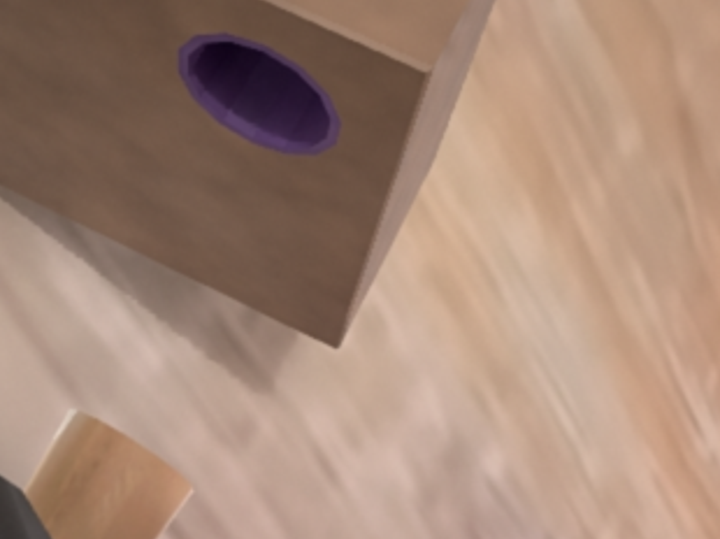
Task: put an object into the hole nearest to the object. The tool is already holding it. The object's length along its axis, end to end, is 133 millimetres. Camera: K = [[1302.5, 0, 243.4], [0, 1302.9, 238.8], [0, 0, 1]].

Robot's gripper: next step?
Tilt the object's rear end 3 degrees right and 7 degrees toward the camera, pivoting on its leading end. Shift the object 6 mm left. Then slide it straight in.
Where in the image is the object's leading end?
[131, 450]
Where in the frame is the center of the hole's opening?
[257, 96]
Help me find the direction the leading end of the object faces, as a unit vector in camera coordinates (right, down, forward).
[0.53, -0.80, 0.29]
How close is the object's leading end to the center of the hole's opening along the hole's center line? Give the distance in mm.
34 mm
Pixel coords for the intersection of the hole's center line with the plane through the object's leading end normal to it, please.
[68, 414]
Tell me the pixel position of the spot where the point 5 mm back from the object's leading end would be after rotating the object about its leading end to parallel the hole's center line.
[101, 504]
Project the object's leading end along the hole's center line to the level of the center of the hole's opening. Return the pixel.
[314, 128]
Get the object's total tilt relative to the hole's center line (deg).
8 degrees
